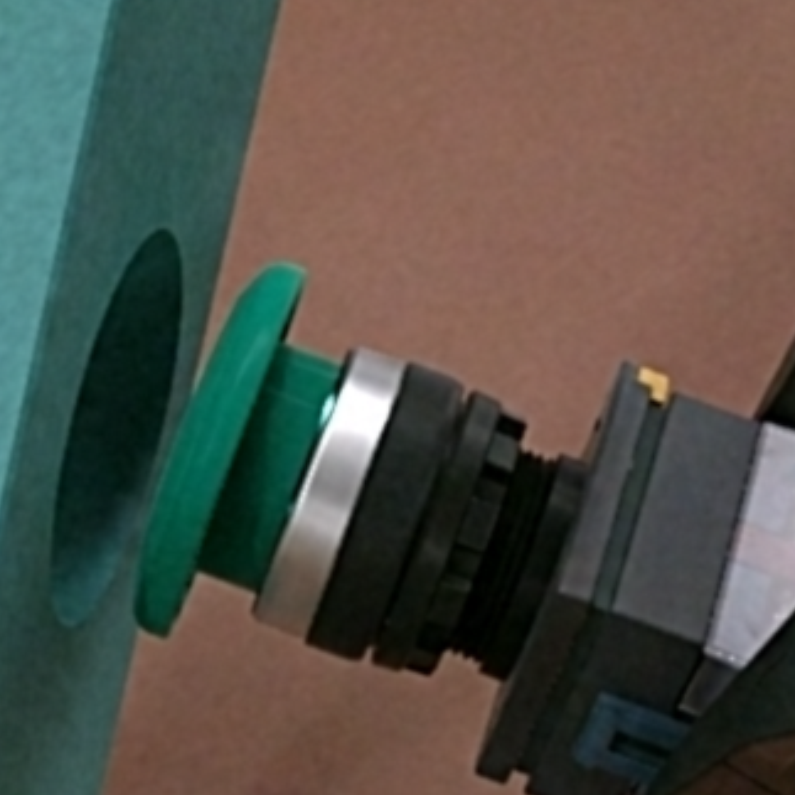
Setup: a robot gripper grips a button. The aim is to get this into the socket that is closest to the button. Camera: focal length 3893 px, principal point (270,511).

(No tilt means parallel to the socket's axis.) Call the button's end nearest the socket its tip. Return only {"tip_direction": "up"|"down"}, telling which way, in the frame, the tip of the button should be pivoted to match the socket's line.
{"tip_direction": "down"}

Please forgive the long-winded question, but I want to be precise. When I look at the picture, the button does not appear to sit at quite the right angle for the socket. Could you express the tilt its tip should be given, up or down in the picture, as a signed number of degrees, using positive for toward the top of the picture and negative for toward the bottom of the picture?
-7°

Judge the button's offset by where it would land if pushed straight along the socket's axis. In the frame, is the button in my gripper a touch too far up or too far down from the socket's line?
up

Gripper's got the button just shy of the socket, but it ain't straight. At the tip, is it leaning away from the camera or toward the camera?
Toward

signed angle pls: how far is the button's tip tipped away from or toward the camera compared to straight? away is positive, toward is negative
-10°
